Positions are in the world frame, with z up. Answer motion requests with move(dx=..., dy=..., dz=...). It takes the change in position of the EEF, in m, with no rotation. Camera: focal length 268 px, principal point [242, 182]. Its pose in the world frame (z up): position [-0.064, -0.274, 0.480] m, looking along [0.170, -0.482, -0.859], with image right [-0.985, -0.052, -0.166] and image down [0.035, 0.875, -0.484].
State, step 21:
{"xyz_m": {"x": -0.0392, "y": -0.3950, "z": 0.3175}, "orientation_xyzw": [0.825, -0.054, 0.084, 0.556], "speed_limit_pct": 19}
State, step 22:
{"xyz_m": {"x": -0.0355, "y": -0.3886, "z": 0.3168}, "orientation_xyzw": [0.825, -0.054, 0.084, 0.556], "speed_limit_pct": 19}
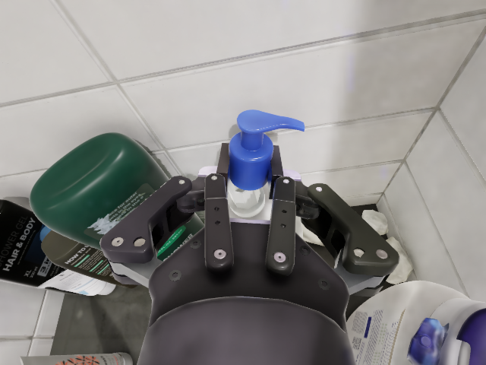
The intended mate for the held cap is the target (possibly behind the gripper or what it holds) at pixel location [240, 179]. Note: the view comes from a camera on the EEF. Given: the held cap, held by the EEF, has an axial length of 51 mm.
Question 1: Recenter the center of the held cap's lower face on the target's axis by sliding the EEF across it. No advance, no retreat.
move(dx=0.0081, dy=0.0002, dz=0.0000)
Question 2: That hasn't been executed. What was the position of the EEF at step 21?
{"x": -0.0392, "y": -0.3950, "z": 0.3175}
